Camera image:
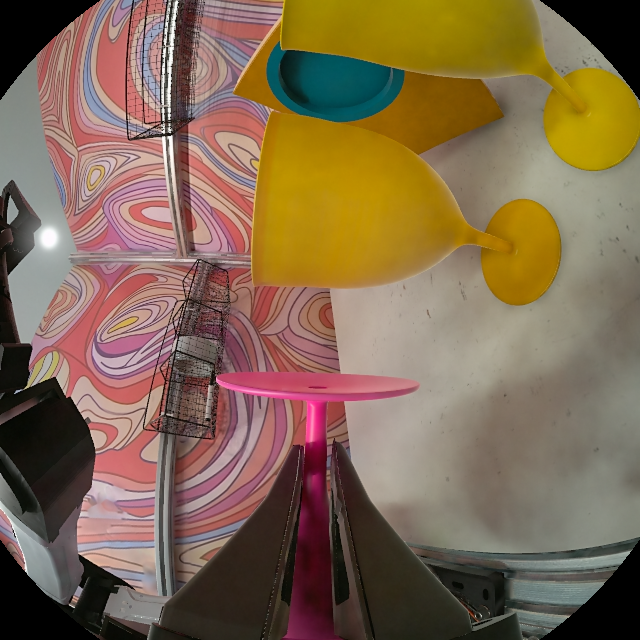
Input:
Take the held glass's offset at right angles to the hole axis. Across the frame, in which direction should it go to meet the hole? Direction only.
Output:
right

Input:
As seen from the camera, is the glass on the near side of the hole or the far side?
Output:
near
